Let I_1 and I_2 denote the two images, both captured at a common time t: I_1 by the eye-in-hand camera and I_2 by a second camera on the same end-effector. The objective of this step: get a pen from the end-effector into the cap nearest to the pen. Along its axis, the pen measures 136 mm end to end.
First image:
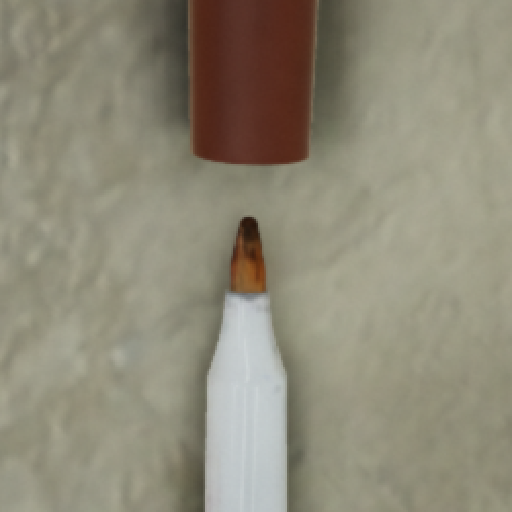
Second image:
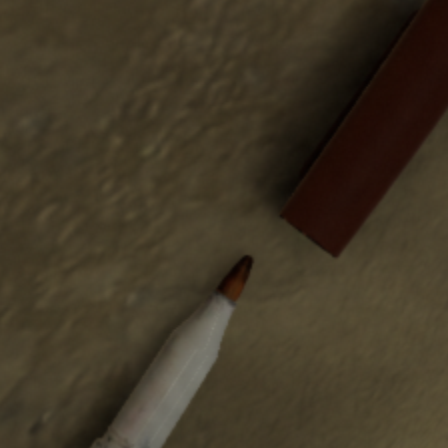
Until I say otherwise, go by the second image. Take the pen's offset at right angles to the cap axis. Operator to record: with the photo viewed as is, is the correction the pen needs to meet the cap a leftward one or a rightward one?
Rightward
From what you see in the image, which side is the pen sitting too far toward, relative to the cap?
The left
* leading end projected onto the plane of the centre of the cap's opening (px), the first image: (249, 140)
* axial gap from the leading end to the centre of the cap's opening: 7.5 mm
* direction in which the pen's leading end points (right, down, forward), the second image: [0.53, -0.85, -0.07]
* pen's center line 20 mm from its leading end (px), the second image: (180, 367)
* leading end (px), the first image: (248, 216)
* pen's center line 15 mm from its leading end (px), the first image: (246, 366)
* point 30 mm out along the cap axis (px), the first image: (244, 459)
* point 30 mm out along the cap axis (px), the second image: (185, 398)
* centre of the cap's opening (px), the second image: (307, 236)
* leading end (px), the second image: (250, 255)
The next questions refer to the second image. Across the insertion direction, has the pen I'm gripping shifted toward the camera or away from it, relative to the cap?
It has shifted away from the camera.
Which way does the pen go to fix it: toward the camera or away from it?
Toward the camera, 5.3 mm.
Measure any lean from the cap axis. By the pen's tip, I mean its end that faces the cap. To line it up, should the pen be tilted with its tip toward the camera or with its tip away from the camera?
Tilt it 4° with its tip toward the camera.
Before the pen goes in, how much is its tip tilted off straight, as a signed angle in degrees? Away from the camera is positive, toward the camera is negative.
+4°
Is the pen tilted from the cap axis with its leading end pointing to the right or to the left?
left
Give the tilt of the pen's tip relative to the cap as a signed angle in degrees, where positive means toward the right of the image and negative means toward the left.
-5°
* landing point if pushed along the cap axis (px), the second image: (279, 216)
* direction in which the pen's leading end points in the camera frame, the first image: [0.03, -0.97, -0.22]
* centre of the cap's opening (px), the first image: (250, 154)
